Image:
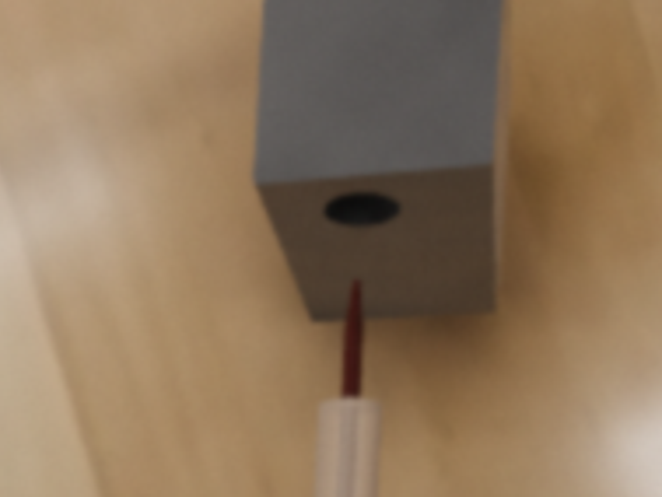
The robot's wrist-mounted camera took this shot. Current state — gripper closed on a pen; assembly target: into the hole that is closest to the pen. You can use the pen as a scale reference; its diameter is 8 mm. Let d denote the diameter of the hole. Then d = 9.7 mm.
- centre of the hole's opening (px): [361, 210]
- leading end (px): [356, 280]
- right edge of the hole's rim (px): [400, 209]
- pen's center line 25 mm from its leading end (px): [346, 477]
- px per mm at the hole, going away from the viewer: 3.4
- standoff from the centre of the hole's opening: 9.7 mm
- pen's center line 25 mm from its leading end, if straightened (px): [344, 476]
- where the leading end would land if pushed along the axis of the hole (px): [361, 204]

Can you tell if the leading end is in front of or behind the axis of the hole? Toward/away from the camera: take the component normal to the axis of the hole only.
in front

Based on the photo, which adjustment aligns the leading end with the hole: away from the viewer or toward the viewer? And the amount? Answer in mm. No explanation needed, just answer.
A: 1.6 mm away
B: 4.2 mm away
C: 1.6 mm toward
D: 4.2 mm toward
A

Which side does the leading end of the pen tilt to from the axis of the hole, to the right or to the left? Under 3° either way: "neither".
neither
